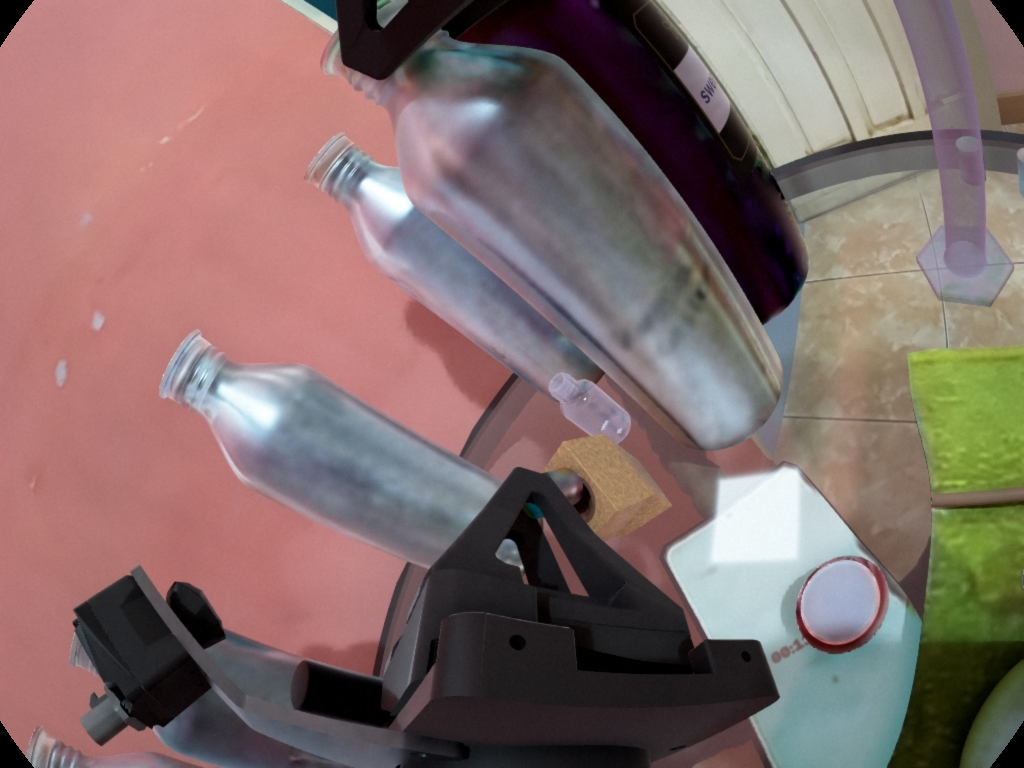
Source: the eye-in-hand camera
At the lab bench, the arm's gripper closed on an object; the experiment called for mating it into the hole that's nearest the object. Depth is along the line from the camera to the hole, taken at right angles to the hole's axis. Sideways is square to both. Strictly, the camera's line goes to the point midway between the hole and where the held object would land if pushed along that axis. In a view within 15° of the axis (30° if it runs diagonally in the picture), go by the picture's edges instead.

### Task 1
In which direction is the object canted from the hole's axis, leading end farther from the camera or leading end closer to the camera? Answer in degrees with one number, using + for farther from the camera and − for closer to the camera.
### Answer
+7.4
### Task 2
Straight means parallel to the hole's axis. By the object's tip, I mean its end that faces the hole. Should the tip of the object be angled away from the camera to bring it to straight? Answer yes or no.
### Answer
no
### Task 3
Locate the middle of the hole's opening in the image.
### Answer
(574, 500)
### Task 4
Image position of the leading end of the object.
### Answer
(566, 486)
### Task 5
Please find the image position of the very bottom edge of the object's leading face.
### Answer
(572, 505)
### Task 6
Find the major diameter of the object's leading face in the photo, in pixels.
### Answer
39 px
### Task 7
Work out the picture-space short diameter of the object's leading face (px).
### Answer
31 px
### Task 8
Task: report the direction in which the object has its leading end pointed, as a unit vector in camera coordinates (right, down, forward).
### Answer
[0.67, -0.02, 0.74]
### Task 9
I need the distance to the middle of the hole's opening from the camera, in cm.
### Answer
18.1 cm
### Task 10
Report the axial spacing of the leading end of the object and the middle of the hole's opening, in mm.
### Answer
3 mm
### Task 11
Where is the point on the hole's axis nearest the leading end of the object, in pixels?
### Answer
(569, 502)
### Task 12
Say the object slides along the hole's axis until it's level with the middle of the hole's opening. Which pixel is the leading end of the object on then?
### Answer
(571, 485)
